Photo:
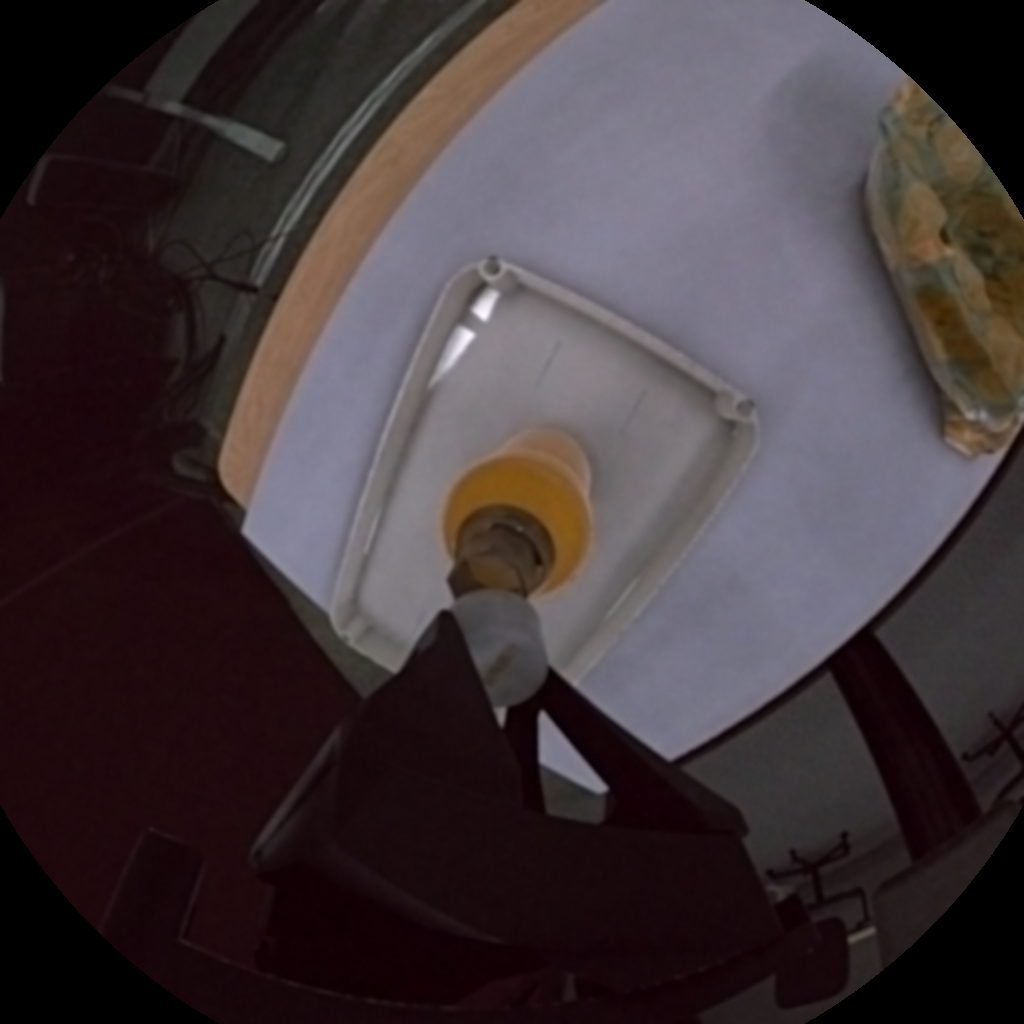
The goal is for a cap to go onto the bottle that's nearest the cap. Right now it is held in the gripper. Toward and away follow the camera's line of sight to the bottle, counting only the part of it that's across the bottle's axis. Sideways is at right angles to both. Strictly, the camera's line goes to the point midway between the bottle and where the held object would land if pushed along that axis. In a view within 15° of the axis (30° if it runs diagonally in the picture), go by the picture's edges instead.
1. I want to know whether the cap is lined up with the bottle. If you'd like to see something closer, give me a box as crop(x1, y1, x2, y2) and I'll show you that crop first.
crop(370, 520, 580, 730)
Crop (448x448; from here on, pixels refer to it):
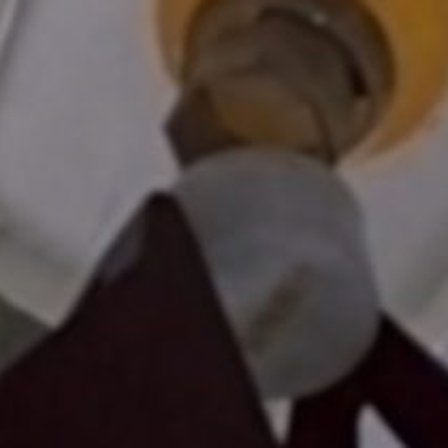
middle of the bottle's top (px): (248, 145)
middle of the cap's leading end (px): (258, 238)
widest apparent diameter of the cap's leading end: 217 px
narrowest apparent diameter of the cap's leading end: 173 px
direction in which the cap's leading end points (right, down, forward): [-0.08, -0.34, 0.94]
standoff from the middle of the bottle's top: 5 mm
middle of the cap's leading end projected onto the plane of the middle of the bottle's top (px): (266, 219)
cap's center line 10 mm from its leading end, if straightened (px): (239, 283)
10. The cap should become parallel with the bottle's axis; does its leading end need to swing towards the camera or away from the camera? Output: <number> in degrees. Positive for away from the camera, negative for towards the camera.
-8
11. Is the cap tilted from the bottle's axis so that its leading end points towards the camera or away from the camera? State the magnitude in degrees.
8° away
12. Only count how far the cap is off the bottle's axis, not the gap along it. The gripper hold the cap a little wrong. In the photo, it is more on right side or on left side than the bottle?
Right side
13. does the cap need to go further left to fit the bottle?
yes
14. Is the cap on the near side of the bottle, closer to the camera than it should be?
No
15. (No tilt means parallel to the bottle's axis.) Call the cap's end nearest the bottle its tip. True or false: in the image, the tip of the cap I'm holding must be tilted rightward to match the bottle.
True
